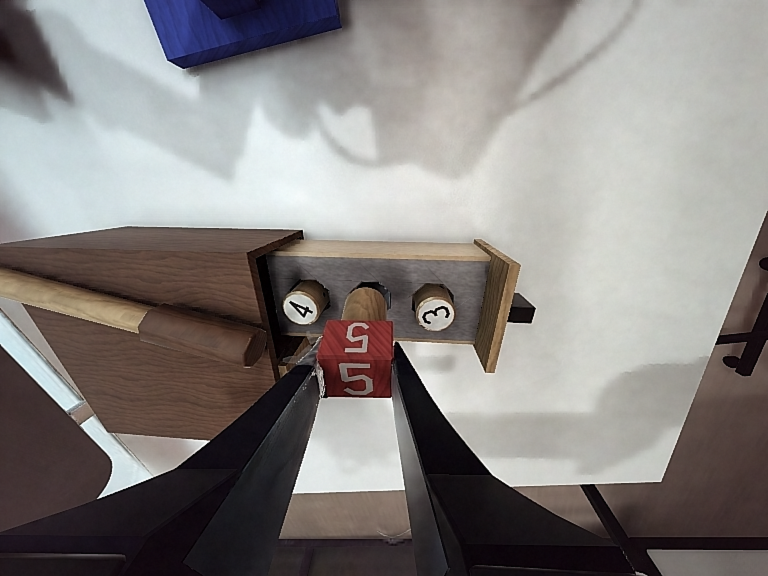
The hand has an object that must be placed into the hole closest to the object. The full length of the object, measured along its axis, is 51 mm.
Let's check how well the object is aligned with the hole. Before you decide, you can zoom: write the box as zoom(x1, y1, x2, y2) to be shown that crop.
zoom(280, 200, 470, 390)
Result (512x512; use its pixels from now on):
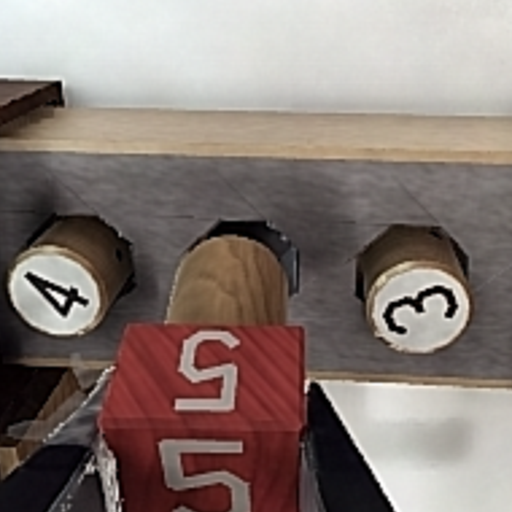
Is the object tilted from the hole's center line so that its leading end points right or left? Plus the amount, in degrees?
7 degrees left
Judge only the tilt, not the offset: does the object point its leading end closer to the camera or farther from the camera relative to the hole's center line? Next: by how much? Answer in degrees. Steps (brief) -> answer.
If it were straight, the object would be seen about 28° from end-on
It's seen about 40° from end-on
Its rear end leans 40 - 28 = 12° farther from the camera, so its leading end points closer to the camera
So: 12 degrees closer
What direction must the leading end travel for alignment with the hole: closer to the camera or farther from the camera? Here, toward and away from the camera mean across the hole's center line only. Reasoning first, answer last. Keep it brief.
Leading end at (233, 273), hole at (244, 270)
Gap along the axis ≈ 26.4 mm
Pushed straight in, it lands at (247, 228)
Its miss has a component of 41.1 px closer to the camera
Scale that way ≈ 3.46 px/mm
Offset = 41.1 / 3.46 = 11.9 mm
So: Farther
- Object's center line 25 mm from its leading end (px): (222, 359)
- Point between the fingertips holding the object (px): (215, 409)
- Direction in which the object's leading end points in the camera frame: [0.02, -0.60, 0.80]
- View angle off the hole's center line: 27 degrees
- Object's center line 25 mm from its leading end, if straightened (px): (213, 333)
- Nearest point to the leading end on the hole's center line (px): (229, 320)
